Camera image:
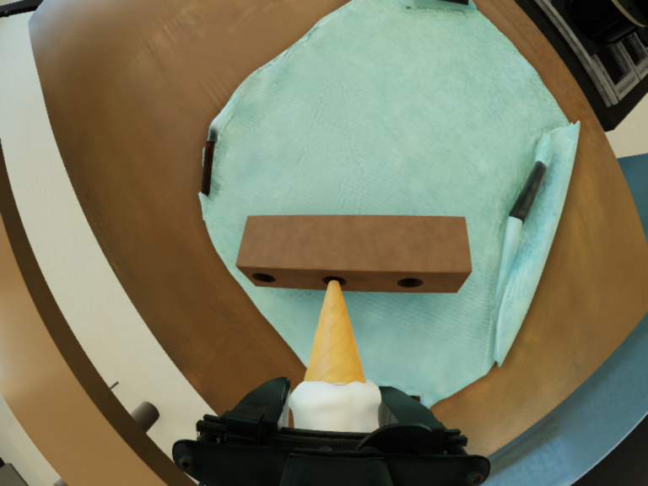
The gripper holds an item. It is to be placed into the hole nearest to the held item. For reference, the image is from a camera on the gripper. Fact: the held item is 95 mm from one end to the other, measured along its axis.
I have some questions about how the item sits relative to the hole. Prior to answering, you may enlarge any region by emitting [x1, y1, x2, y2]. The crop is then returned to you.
[270, 240, 390, 360]
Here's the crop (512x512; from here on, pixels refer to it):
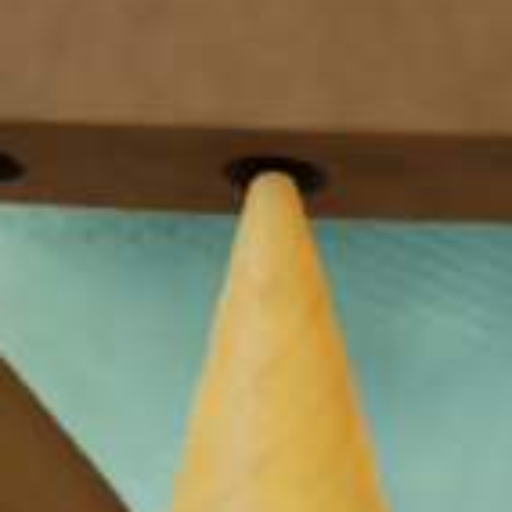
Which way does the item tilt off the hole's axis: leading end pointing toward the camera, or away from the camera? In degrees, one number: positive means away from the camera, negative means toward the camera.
3
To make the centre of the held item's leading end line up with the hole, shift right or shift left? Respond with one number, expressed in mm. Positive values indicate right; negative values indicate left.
0.3
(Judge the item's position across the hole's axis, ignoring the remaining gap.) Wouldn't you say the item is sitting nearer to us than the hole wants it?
Yes
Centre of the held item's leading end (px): (272,174)
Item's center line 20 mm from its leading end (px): (274,330)
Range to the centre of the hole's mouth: 16.7 cm
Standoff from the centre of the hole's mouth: 2.6 mm
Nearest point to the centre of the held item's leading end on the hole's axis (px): (273,195)
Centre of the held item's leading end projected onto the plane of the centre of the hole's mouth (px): (274,154)
